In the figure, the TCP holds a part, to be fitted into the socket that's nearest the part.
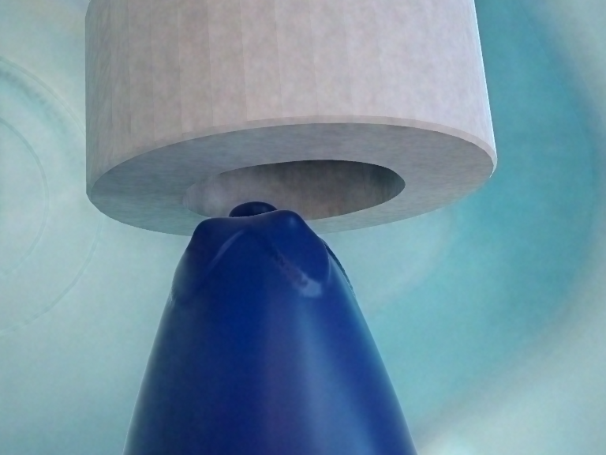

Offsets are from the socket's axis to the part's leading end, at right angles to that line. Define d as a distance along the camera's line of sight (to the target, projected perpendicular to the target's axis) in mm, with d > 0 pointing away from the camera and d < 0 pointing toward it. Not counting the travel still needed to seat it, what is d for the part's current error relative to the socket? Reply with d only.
3.6
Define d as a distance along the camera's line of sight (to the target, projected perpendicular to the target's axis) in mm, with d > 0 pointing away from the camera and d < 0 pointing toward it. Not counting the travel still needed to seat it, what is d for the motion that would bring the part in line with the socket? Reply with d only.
-3.6
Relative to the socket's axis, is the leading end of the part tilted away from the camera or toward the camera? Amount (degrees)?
Away, 14 degrees
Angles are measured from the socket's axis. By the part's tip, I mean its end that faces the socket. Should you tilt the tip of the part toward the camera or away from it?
toward
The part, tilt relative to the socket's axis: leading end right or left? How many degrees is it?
0 degrees
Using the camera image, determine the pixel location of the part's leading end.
(253, 208)
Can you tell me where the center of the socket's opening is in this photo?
(293, 195)
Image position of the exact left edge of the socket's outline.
(182, 203)
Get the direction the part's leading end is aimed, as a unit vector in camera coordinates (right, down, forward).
[-0.09, -0.89, 0.45]
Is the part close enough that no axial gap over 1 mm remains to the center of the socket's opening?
Yes
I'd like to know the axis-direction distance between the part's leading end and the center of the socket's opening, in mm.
0.4 mm
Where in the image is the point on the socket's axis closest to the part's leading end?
(294, 199)
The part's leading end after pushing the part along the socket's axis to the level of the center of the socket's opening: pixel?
(253, 205)
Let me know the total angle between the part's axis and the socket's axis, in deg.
14 degrees
